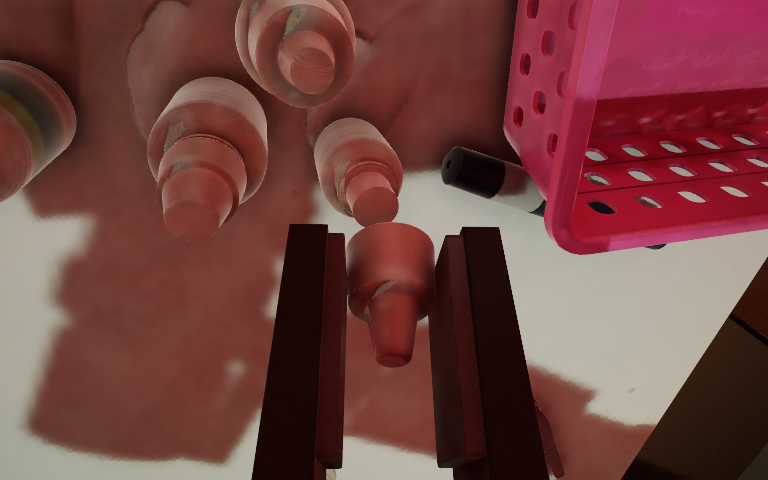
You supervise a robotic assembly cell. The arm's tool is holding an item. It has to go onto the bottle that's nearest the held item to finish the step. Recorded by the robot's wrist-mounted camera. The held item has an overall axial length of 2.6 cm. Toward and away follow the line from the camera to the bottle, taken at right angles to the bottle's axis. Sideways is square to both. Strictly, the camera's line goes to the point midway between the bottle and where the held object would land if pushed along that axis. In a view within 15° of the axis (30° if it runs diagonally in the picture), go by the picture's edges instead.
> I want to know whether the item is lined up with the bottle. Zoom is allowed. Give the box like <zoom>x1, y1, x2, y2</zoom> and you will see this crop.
<zoom>240, 120, 550, 430</zoom>
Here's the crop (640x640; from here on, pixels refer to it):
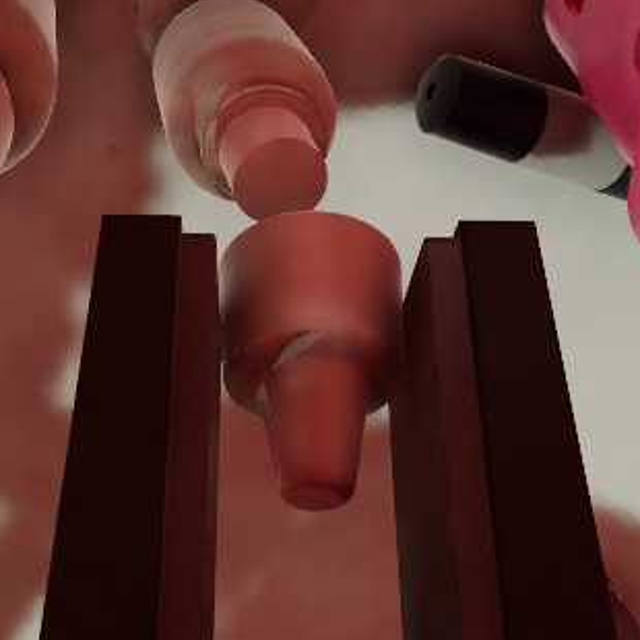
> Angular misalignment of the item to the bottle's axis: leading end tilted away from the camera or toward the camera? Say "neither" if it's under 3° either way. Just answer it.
toward
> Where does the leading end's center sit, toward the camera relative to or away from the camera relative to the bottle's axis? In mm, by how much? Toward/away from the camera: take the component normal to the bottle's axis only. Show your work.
Leading end at (309, 269), bottle at (280, 182)
Gap along the axis ≈ 28.5 mm
Pushed straight on, it lands at (258, 156)
Its miss has a component of 33.1 px toward the camera
Scale that way ≈ 6.82 px/mm
Offset = 33.1 / 6.82 = 4.9 mm
Answer: 4.9 mm toward
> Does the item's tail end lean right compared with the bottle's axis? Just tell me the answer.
no
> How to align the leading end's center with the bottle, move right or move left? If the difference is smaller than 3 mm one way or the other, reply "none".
none
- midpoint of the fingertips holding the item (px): (311, 298)
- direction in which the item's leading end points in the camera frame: [-0.02, -0.76, 0.65]
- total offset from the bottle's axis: 5.0 mm
